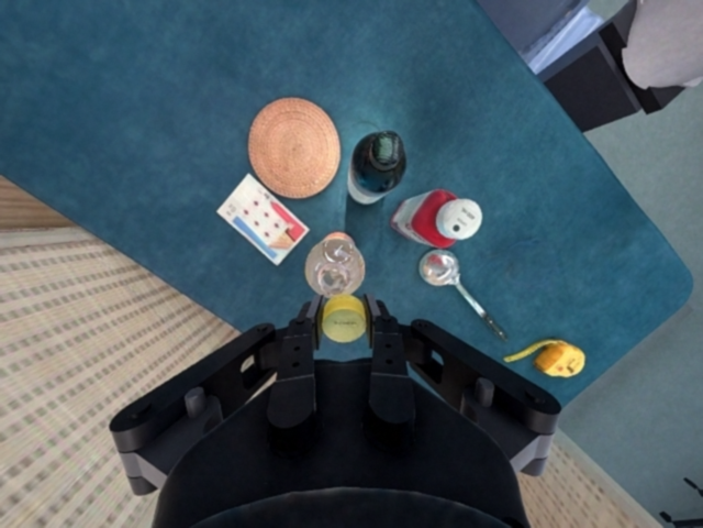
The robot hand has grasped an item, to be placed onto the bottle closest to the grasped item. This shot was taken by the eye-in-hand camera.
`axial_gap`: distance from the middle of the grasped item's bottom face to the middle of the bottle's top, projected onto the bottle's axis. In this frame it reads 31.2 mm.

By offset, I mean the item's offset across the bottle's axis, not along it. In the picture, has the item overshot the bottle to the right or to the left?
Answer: It has overshot to the right.

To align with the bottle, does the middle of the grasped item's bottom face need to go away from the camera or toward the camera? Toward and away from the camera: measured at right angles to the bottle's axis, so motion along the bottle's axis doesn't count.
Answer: Toward

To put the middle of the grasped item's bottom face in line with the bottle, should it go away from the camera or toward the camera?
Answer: Toward

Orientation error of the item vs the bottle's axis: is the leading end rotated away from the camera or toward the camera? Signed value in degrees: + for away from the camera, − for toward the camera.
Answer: -13.4

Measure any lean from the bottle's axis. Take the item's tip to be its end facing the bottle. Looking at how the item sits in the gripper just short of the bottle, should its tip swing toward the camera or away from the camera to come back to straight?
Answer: Its tip should swing 13.4° away from the camera.

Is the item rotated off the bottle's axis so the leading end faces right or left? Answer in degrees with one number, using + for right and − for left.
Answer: -1.1
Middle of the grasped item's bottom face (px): x=344, y=310
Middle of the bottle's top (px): x=333, y=282
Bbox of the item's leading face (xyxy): [324, 294, 364, 326]
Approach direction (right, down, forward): [-0.04, -0.20, 0.98]
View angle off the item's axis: 38.2 degrees
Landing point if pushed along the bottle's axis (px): x=344, y=296
